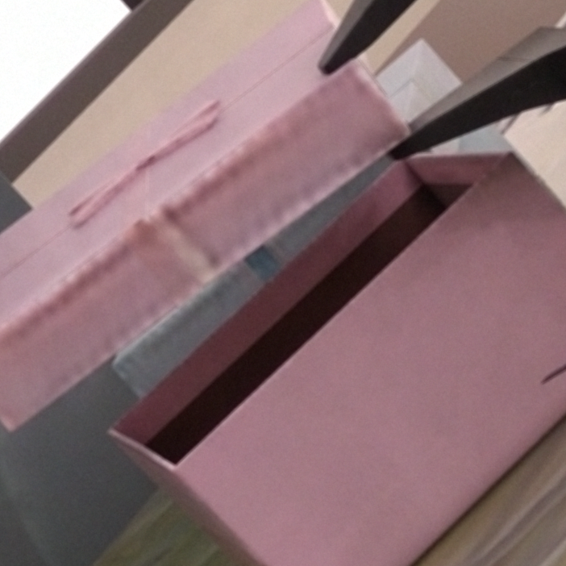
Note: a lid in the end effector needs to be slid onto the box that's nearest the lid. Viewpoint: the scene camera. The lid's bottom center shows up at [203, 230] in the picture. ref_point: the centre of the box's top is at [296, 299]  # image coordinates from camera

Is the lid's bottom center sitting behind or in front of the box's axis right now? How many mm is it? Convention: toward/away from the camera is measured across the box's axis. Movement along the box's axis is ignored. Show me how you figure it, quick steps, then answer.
Bottom at [203, 230], box at [296, 299]
Gap along the axis ≈ 39.4 mm
Pushed straight on, it lands at [283, 317]
Its miss has a component of 4.7 px toward the viewer
Scale that way ≈ 0.5 px/mm
Offset = 4.7 / 0.5 = 9.4 mm
Final answer: In front, 9.4 mm
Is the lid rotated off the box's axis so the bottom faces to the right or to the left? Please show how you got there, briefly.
Bottom at [203, 230]
30 mm back along its center line: [148, 159]
If it were straight, that would be at [142, 163]
The difference has a component of 6.4 px to the right
At about 3.06 px/mm, that's 6.4 / 3.06 = 2.1 mm
Its tail end leans asin(2.1 / 30) = 4° that way, so its bottom points to the left
Final answer: Left
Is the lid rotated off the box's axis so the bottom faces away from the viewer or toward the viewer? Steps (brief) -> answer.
If it were straight, the lid would be seen about 83° from end-on
It's seen about 79° from end-on
Its tail end leans 83 - 79 = 4° toward the viewer, so its bottom points away from the viewer
Final answer: Away
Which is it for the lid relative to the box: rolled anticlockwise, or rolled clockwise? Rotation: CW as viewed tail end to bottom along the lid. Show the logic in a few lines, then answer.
Across its bottom, its midline runs from [19, 368] to [390, 90]
Matched to the box, that would run from [22, 379] to [380, 84]
So it's rolled about 14° clockwise
Final answer: Clockwise
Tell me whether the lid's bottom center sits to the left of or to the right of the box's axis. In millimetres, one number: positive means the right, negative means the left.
-7.2
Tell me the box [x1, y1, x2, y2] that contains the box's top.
[105, 149, 512, 474]
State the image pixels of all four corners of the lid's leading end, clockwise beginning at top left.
[27, 312], [371, 52], [411, 134], [10, 434]
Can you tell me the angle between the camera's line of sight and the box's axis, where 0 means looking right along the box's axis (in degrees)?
80 degrees
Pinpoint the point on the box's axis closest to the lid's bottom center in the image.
[217, 213]
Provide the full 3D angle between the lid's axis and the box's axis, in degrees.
5 degrees
